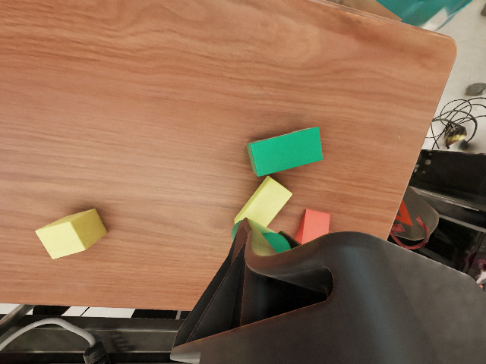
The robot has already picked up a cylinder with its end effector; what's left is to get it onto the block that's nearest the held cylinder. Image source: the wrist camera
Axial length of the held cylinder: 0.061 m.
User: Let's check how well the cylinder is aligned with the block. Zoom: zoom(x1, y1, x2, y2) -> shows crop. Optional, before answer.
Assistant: zoom(140, 140, 300, 300)
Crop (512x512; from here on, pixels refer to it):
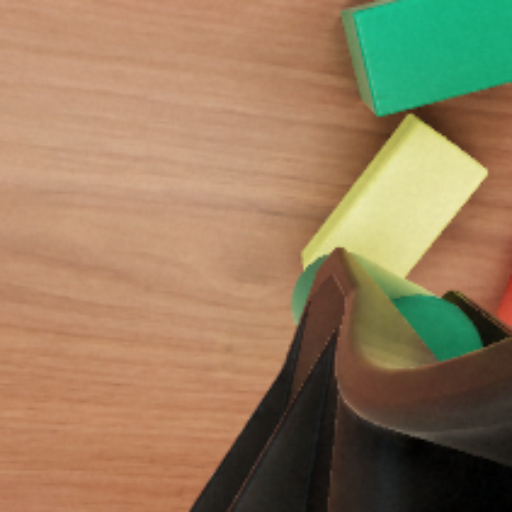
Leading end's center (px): (339, 300)
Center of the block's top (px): (395, 223)
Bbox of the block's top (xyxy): [301, 119, 491, 318]
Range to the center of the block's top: 17.4 cm
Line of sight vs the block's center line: 26°
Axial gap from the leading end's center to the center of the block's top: 9.4 mm
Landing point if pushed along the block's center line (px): (336, 285)
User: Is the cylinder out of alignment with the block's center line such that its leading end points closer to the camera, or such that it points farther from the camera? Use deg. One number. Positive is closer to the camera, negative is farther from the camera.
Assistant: -12
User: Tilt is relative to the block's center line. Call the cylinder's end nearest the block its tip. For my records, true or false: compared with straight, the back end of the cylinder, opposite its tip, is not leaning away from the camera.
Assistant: True
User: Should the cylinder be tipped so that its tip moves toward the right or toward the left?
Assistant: Its tip should move toward the right.
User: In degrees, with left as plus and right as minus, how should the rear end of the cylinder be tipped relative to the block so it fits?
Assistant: +13°
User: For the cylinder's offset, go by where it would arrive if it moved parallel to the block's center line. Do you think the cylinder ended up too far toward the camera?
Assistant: No
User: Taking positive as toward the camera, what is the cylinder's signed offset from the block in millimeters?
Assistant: -13.5 mm
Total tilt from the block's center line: 18°
